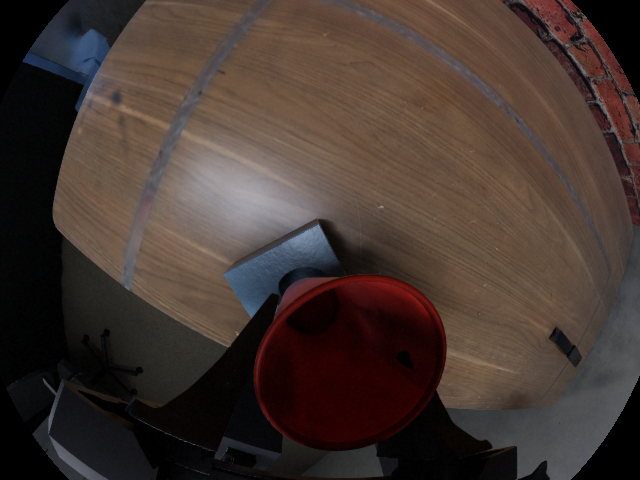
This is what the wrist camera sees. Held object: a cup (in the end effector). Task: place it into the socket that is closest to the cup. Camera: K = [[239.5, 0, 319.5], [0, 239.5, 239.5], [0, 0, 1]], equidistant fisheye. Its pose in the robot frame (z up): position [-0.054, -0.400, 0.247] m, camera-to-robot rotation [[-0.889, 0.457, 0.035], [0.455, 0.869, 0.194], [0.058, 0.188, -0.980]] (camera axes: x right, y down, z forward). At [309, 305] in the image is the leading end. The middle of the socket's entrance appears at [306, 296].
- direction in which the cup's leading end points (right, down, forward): [-0.17, 0.07, 0.98]

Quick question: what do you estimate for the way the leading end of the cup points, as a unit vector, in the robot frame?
[0.22, 0.18, -0.96]
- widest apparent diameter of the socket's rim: 61 px
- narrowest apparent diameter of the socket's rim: 55 px
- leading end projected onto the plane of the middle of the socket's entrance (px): [309, 300]

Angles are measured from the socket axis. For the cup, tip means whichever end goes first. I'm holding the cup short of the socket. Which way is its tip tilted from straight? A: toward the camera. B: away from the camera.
B

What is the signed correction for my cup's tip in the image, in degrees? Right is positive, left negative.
7°

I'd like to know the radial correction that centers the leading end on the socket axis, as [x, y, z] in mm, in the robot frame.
[0.5, -5.0, 0.0]
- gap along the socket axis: 11.7 mm
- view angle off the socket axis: 24°
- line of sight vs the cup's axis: 14°

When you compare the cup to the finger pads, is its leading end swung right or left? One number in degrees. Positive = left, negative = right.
0

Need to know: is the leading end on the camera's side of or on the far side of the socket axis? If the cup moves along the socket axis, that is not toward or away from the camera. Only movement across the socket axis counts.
far side
